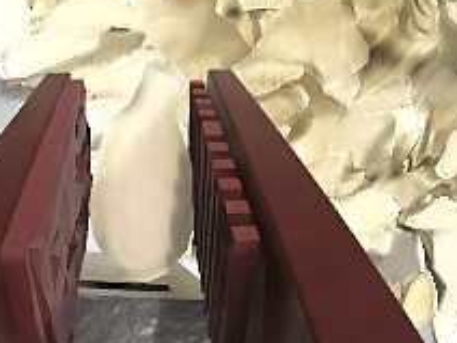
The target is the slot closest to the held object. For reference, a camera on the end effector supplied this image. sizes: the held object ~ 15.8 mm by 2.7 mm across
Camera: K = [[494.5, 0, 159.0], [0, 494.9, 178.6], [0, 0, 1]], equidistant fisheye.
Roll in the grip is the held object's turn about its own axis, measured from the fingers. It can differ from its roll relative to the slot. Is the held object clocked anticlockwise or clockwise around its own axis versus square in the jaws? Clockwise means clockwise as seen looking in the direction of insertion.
anticlockwise

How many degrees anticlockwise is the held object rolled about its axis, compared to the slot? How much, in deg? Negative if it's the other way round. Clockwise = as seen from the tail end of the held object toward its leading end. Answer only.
-3

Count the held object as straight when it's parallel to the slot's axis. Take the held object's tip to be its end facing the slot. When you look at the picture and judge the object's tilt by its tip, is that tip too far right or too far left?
The tip is too far left.

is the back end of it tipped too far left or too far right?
right

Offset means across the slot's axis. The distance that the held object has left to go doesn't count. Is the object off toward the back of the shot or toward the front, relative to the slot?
Toward the front

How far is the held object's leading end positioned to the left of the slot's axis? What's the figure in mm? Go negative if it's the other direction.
-3.5

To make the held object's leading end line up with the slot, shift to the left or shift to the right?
left

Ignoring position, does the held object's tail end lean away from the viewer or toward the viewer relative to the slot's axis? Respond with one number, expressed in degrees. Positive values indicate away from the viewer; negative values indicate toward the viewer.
13

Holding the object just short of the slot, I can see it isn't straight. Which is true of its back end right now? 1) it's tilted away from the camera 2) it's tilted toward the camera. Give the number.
1
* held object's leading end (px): [137, 281]
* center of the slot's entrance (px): [113, 285]
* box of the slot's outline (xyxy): [53, 278, 175, 292]
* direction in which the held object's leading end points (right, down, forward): [-0.10, 0.97, -0.23]
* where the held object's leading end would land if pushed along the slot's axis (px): [136, 296]
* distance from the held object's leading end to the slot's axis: 6.8 mm
